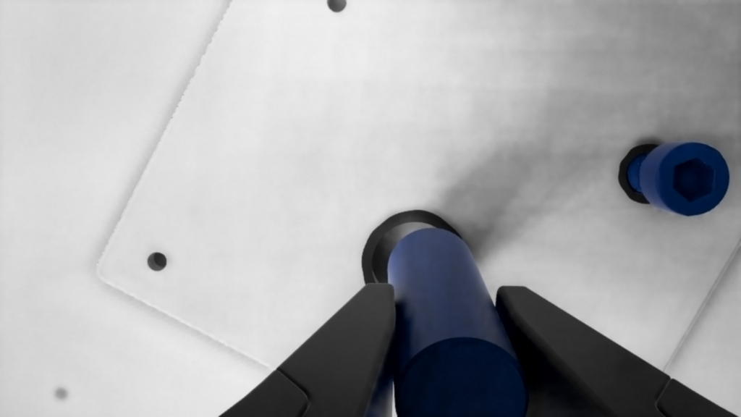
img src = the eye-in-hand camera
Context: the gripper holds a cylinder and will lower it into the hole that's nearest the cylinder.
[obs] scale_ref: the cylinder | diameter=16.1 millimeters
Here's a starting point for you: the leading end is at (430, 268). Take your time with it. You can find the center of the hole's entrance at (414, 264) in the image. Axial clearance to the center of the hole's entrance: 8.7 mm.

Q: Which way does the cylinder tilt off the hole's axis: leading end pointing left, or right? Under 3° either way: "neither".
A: neither

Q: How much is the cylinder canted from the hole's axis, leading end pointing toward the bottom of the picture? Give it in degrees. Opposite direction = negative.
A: -8.1

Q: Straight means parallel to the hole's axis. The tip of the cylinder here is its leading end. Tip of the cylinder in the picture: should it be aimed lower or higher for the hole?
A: lower

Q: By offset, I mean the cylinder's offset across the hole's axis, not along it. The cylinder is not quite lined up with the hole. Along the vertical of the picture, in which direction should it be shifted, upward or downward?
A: Downward

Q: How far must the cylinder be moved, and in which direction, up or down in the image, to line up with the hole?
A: 1 mm down

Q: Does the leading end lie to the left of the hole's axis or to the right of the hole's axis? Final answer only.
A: right

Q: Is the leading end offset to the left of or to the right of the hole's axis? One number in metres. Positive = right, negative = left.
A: 0.002
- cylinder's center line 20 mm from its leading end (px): (440, 309)
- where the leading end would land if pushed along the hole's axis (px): (426, 260)
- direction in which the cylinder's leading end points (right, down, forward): [0.01, -0.24, 0.97]
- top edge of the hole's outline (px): (415, 221)
